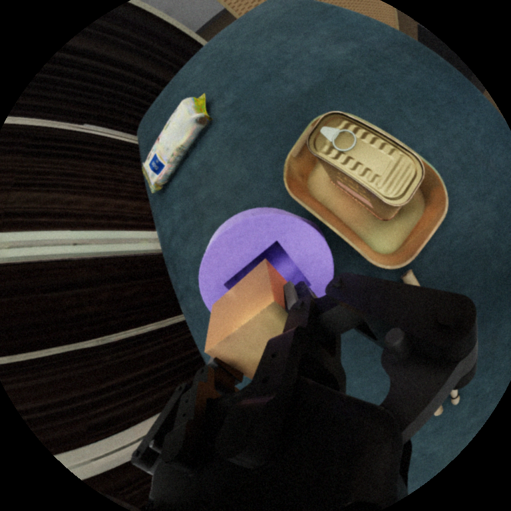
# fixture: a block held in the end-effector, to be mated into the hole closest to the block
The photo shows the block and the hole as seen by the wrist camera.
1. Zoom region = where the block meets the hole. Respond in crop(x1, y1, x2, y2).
crop(180, 200, 350, 370)
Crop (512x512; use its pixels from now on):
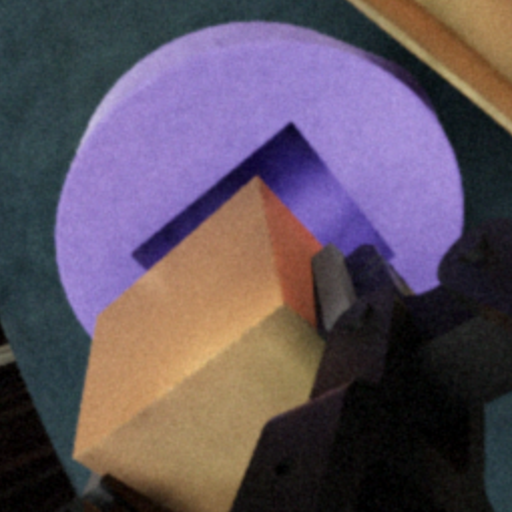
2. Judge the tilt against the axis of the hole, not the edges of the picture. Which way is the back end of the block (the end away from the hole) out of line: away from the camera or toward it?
Toward it
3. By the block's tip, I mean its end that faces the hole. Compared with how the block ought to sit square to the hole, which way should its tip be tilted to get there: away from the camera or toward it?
Toward it
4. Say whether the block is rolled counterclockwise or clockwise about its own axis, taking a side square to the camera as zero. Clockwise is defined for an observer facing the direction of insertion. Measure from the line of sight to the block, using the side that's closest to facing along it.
Counterclockwise
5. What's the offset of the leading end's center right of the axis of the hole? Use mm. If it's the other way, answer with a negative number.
-10.5
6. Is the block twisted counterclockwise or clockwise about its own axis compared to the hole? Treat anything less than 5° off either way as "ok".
ok
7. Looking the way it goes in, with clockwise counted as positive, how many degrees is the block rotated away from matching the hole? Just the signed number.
-2
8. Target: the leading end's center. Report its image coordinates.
(242, 312)
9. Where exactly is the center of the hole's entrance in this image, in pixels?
(269, 254)
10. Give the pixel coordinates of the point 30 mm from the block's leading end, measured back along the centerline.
(257, 391)
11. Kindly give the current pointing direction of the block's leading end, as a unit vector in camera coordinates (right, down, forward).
[-0.08, -0.34, 0.94]
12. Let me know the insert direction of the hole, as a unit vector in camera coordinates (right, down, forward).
[-0.09, -0.37, 0.92]
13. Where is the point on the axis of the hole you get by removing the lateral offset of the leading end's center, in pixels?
(283, 300)
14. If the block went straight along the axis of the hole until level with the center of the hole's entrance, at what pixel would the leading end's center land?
(233, 265)
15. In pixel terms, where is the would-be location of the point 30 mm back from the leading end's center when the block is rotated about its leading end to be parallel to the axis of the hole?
(258, 395)
